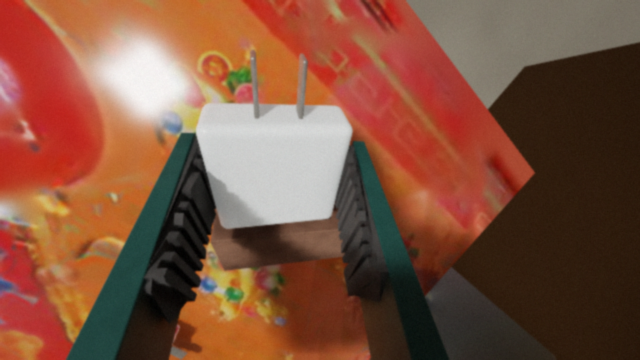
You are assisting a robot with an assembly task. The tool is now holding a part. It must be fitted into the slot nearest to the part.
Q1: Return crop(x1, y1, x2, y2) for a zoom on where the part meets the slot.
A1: crop(110, 0, 450, 340)
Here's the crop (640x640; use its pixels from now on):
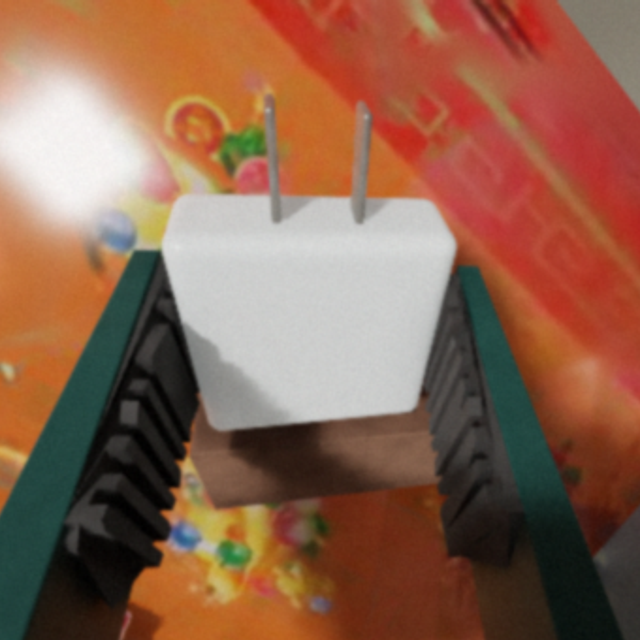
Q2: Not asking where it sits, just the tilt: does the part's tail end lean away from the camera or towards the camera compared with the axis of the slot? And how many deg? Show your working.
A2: If it were straight, the part would be seen about 34° from end-on
It's seen about 39° from end-on
Its tail end leans 39 - 34 = 5° away from the camera, so its leading end points towards the camera
Answer: 5° away
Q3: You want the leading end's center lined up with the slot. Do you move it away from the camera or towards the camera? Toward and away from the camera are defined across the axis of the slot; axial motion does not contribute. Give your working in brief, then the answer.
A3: Leading end at [316, 397], slot at [328, 390]
Gap along the axis ≈ 8.9 mm
Pushed straight in, it lands at [317, 418]
Its miss has a component of 27.6 px towards the camera
Scale that way ≈ 3.38 px/mm
Offset = 27.6 / 3.38 = 8.2 mm
Answer: away
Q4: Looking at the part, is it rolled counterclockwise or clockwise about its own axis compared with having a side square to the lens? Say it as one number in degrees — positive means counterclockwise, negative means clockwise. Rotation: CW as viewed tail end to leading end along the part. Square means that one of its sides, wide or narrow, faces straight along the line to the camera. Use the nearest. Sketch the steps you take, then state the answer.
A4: Across its leading end, its midline runs from [215, 406] to [407, 389]
Square to the camera, that would run from [216, 399] to [409, 395]
So it's rolled about 5° counterclockwise
Answer: 5
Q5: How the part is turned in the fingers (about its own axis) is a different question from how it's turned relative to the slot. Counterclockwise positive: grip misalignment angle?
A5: +6°
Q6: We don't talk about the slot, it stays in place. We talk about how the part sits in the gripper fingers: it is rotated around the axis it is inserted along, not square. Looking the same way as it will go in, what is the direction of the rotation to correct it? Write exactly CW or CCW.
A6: CW
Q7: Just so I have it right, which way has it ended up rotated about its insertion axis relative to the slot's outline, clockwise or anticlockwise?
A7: Anticlockwise
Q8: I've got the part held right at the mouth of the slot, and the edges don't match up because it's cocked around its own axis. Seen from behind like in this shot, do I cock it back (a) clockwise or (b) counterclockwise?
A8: a
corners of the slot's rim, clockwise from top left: [238, 368], [408, 358], [421, 411], [233, 427]
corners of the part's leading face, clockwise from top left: [217, 379], [400, 366], [415, 415], [212, 436]
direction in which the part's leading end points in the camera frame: [-0.12, 0.73, 0.67]
